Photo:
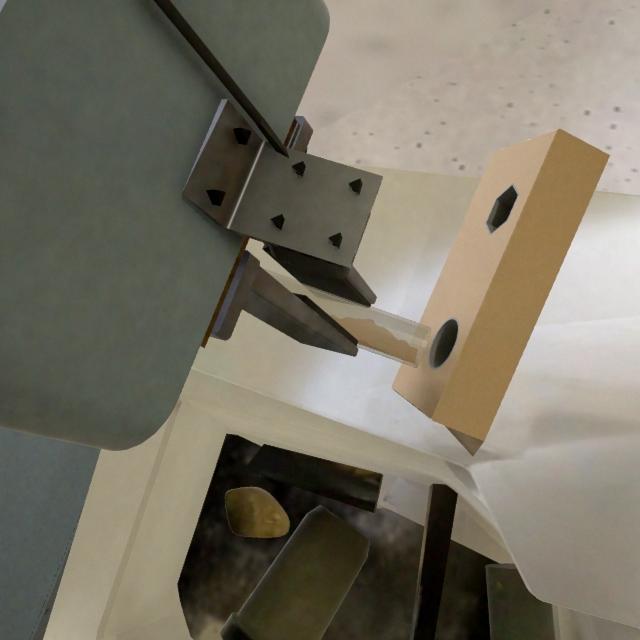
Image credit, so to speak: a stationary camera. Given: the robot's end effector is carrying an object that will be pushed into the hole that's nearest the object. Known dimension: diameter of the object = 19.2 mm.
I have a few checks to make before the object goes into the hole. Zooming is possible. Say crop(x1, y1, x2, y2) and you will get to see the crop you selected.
crop(310, 250, 530, 470)
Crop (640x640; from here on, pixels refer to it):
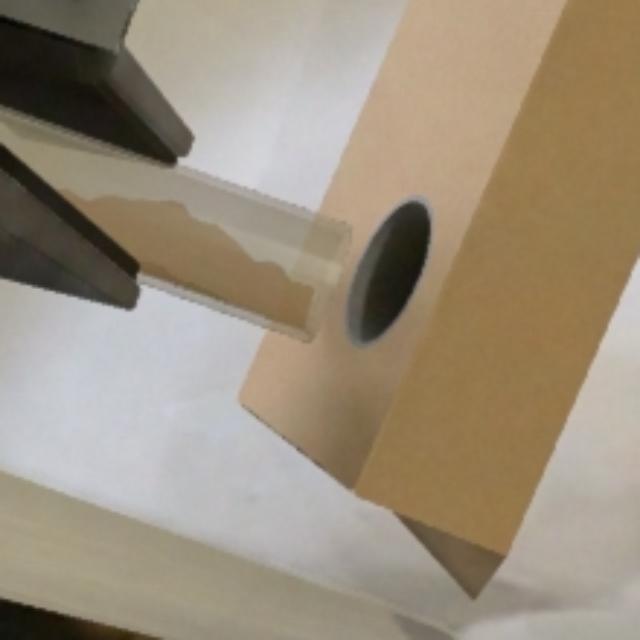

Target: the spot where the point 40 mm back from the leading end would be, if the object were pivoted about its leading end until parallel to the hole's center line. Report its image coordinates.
(93, 184)

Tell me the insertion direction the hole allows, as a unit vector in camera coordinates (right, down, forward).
[0.91, 0.38, 0.20]

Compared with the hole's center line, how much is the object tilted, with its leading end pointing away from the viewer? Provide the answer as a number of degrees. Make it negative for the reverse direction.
-14

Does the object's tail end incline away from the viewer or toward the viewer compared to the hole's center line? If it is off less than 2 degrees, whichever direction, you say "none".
away

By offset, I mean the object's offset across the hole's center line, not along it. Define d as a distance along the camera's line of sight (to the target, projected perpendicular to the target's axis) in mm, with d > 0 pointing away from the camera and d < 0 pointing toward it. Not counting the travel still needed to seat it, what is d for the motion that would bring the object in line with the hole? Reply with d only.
-9.5

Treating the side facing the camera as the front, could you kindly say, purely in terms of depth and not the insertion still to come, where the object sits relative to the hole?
Behind it

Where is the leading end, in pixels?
(330, 284)

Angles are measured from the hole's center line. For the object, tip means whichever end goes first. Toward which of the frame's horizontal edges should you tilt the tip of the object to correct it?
Toward the bottom edge

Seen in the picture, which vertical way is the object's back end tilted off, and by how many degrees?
Down, 4°

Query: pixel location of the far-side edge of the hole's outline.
(361, 260)

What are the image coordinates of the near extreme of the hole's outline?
(417, 283)

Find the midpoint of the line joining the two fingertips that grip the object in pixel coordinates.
(80, 202)

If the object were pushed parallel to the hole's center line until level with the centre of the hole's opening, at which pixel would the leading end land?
(351, 293)

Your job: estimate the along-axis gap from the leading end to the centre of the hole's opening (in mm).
3.7 mm

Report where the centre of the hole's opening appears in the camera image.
(387, 271)

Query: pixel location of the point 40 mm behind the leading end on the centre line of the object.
(82, 196)
